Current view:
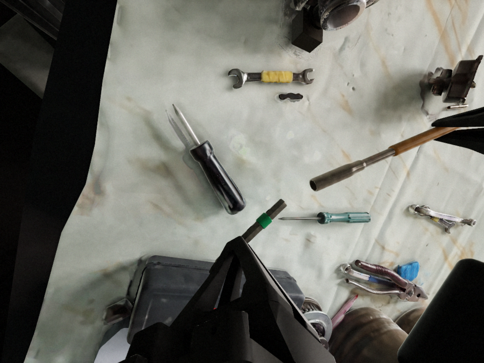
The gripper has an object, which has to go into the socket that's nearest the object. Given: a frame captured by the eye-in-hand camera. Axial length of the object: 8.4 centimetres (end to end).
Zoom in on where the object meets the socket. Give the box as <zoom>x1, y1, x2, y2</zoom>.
<zoom>220, 120, 340, 240</zoom>
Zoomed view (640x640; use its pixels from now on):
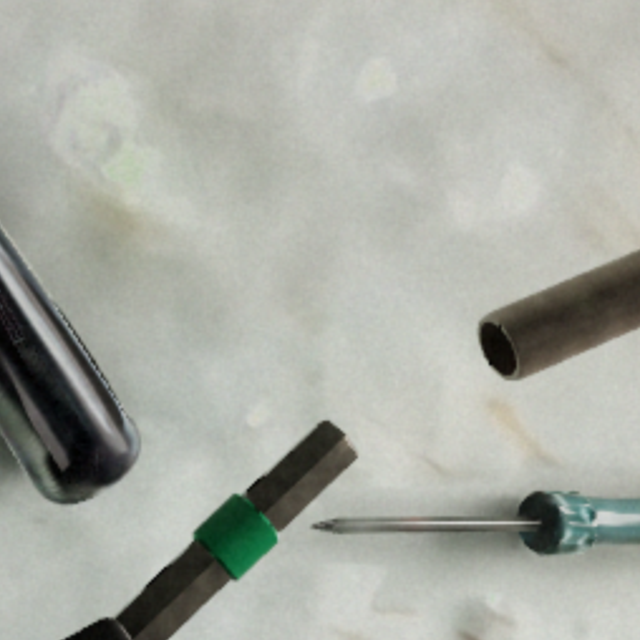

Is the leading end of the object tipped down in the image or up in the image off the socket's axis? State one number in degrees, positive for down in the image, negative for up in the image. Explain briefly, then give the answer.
Leading end at (340, 436)
30 mm back along its center line: (205, 565)
If it were straight, that would be at (171, 509)
The difference has a component of 64.9 px down in the image
At about 6.49 px/mm, that's 64.9 / 6.49 = 10.0 mm
Its back end leans asin(10.0 / 30) = 19° that way, so its leading end points up in the image
=> -19
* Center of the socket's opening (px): (497, 349)
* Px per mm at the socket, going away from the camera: 2.8
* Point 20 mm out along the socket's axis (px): (393, 393)
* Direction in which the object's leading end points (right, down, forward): [0.74, -0.66, 0.15]
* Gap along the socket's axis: 31.5 mm
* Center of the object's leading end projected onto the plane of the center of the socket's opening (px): (507, 364)
